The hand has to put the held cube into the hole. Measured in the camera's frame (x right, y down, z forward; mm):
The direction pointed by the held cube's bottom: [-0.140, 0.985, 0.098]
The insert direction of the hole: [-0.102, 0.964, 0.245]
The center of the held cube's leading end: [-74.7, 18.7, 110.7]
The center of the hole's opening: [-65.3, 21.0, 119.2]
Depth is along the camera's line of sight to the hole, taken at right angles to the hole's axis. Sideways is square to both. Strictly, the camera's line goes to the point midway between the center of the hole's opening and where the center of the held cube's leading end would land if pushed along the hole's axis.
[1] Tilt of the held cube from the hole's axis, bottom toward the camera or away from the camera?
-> Toward
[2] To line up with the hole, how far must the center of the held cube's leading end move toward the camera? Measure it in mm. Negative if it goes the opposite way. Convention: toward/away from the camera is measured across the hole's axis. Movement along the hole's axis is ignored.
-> -1.4
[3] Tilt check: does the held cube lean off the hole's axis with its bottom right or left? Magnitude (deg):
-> Left, 6°
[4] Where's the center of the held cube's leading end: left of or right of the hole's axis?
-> Left
